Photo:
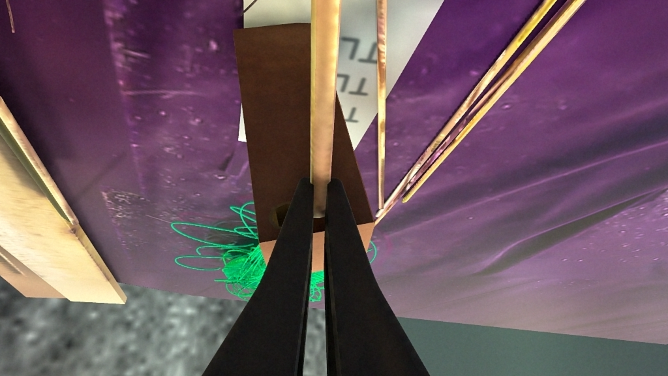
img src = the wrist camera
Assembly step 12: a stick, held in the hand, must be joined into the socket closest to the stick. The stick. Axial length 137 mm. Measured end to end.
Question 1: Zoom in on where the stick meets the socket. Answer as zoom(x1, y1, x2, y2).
zoom(250, 90, 410, 250)
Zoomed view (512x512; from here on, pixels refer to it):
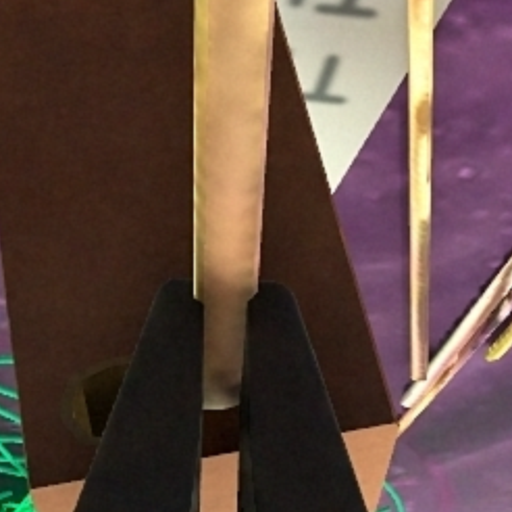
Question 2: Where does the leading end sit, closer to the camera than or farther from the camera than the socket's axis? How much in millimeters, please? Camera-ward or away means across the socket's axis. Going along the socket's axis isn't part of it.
closer, 2 mm
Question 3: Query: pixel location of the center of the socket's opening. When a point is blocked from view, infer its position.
(126, 400)
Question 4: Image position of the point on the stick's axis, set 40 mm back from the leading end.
(231, 92)
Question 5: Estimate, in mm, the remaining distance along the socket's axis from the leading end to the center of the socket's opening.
4 mm
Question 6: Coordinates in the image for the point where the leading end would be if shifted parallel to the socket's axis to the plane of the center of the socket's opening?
(222, 413)
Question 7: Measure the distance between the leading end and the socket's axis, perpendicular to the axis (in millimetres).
9 mm
